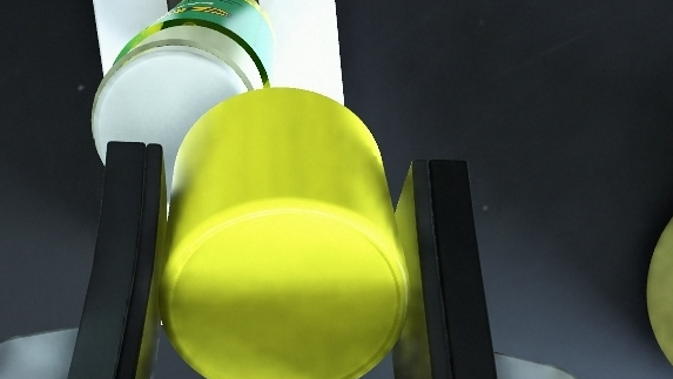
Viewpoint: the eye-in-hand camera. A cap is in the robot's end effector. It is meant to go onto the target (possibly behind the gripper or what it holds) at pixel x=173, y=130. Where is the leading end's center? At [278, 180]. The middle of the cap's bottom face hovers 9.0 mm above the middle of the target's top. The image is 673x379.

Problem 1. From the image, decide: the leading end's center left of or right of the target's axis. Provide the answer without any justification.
Right

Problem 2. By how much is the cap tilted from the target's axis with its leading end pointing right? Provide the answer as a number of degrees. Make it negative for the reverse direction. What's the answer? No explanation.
-1.7

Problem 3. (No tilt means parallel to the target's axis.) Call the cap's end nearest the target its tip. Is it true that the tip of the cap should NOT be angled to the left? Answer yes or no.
yes

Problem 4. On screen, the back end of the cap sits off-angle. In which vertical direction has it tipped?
Down

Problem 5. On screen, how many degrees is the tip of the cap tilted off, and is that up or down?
16.0°, up

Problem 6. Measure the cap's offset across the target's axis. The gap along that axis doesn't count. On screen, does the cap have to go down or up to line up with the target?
Up

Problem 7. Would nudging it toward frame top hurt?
No

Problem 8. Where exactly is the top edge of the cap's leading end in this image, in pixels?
[279, 86]

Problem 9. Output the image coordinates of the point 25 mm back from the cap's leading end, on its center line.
[284, 287]

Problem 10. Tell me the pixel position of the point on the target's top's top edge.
[171, 49]

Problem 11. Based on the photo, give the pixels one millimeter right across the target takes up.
6.5

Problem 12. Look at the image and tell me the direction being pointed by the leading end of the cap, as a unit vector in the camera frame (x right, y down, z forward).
[-0.03, -0.47, 0.88]

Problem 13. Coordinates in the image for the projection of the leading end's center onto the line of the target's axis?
[166, 143]

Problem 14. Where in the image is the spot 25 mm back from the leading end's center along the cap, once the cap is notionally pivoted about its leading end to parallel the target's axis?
[277, 236]

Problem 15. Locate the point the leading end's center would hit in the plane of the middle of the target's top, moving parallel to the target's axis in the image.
[278, 165]

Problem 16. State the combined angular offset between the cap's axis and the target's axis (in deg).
16.1°
